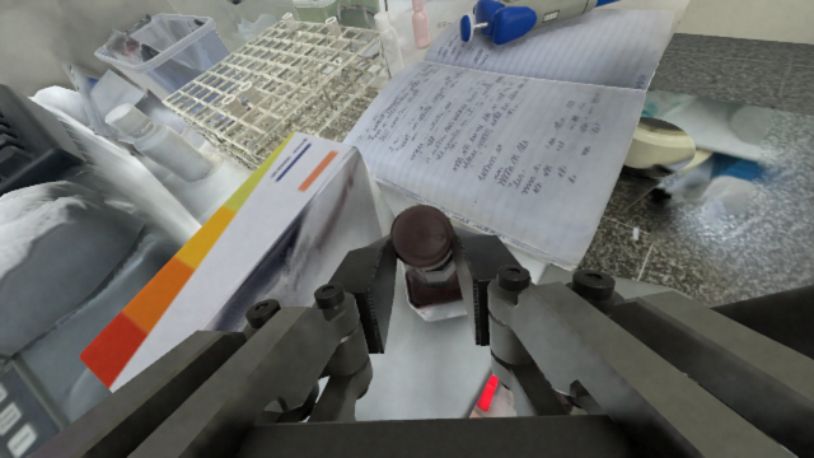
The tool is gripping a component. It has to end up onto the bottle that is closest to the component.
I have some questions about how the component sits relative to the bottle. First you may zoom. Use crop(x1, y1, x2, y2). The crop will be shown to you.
crop(360, 160, 490, 290)
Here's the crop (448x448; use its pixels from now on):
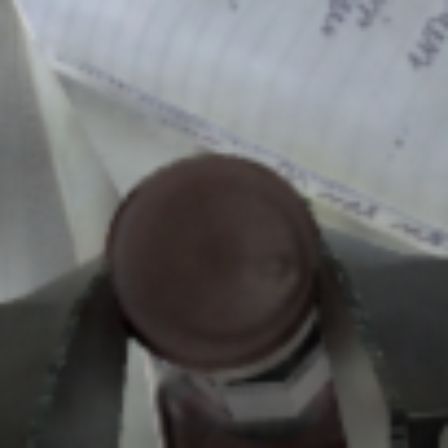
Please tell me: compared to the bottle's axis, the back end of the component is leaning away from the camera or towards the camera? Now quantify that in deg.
15 degrees towards
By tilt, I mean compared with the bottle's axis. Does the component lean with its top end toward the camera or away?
toward
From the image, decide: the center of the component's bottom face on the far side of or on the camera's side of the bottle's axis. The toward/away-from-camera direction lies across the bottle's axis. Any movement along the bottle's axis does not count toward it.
Far side
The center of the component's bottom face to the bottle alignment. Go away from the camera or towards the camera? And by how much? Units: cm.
0.53 cm towards
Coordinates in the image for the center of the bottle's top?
[253, 320]
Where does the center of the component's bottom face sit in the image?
[221, 281]
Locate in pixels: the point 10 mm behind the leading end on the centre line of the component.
[216, 265]
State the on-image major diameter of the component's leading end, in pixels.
198
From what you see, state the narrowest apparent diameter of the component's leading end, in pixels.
193
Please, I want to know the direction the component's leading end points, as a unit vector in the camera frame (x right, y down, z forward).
[0.13, 0.25, 0.96]
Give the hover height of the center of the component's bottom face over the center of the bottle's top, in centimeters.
0.39
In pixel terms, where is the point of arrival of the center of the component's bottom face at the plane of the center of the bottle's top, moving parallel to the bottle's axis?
[225, 292]
